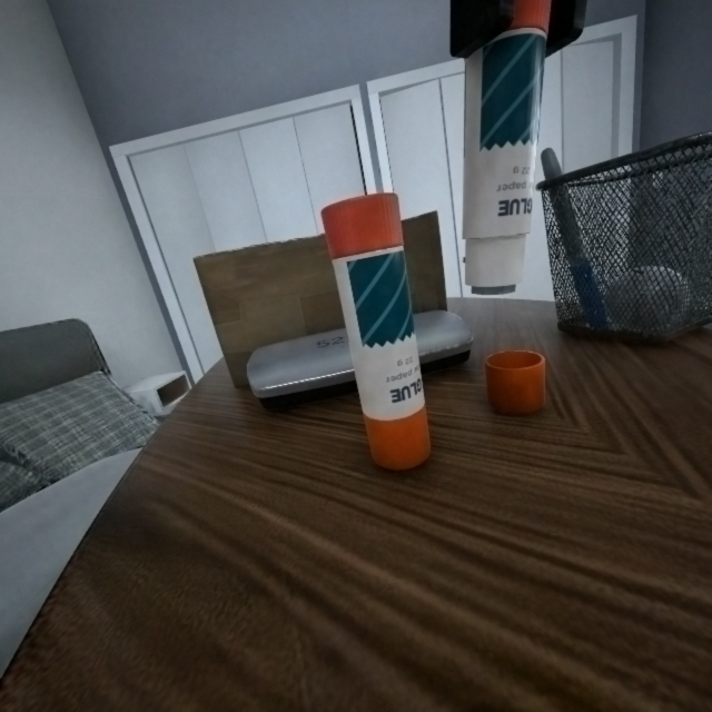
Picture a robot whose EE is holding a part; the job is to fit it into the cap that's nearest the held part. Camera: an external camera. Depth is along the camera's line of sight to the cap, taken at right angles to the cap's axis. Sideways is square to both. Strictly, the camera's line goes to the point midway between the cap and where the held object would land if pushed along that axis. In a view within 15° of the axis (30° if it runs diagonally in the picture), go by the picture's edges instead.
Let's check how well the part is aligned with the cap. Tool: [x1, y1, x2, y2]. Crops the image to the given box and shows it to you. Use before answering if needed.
[322, 80, 712, 470]
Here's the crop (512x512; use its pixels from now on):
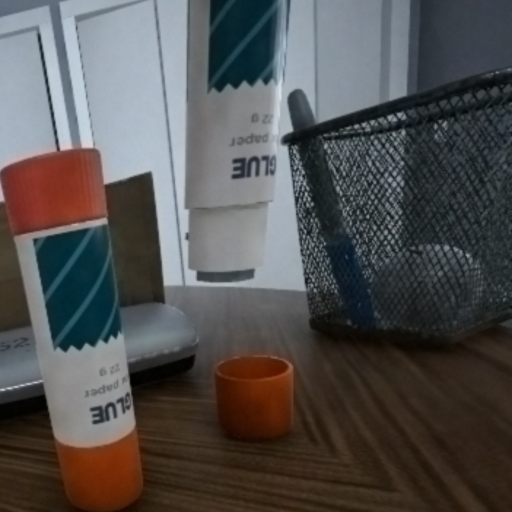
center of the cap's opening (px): (251, 367)
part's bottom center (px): (223, 277)
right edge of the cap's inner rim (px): (288, 365)
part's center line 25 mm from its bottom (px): (227, 198)
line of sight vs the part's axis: 80 degrees
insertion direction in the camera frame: [0.19, 0.94, 0.29]
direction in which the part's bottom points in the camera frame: [0.10, 0.94, 0.34]
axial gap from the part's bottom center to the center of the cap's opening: 36 mm
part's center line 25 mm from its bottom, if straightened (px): (219, 200)
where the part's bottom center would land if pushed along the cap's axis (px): (229, 375)
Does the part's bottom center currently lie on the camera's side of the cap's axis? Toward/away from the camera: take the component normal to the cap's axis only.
yes
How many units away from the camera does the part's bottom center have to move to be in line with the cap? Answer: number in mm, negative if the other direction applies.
+7
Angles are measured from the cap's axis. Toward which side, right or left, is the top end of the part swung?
right
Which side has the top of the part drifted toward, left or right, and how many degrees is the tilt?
Right, 6°
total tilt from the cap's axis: 6 degrees
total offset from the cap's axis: 10 mm
